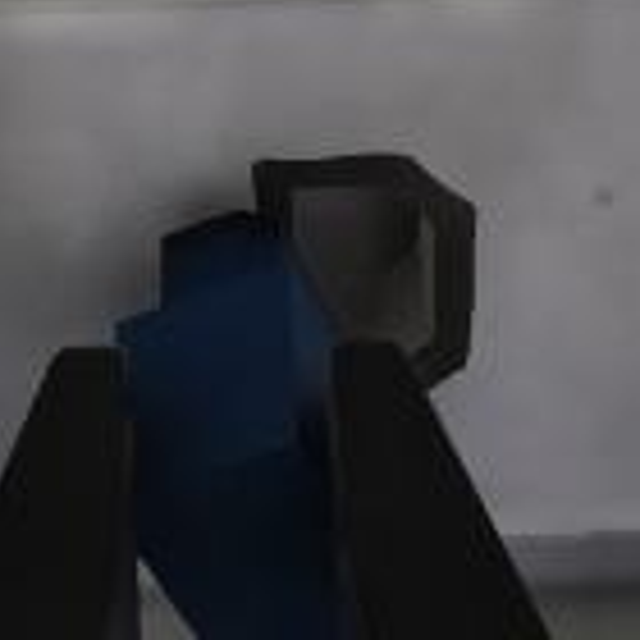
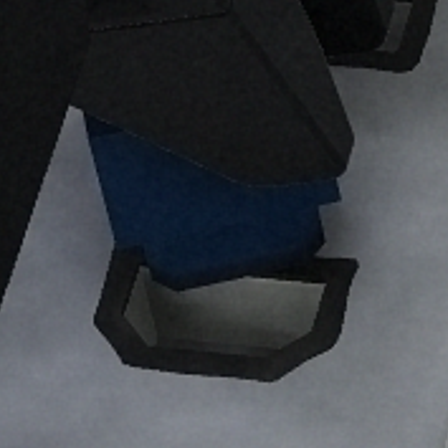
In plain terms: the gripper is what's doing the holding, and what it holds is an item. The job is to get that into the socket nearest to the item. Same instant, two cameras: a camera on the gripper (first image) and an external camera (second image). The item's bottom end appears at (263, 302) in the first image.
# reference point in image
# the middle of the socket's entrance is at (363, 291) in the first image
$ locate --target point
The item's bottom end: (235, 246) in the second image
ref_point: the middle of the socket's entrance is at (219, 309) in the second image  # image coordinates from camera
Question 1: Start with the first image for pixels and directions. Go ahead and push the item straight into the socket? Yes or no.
No. Move the item 7.1 mm right. Then push it straight in.
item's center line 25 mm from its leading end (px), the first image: (276, 579)
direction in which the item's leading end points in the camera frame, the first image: [-0.01, -0.52, 0.86]
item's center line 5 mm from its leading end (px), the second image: (227, 212)
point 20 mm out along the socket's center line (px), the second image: (185, 170)
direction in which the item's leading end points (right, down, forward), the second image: [0.11, 0.65, 0.75]
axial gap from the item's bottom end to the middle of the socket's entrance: 0.8 mm
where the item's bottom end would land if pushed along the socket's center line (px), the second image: (237, 251)
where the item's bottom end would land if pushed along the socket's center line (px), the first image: (263, 295)
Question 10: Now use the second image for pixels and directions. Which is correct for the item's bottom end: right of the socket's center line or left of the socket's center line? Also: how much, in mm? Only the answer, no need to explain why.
right, 2.9 mm
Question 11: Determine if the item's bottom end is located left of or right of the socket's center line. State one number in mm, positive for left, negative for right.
-2.9
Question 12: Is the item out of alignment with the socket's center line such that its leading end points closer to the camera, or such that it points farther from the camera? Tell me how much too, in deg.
farther, 1°
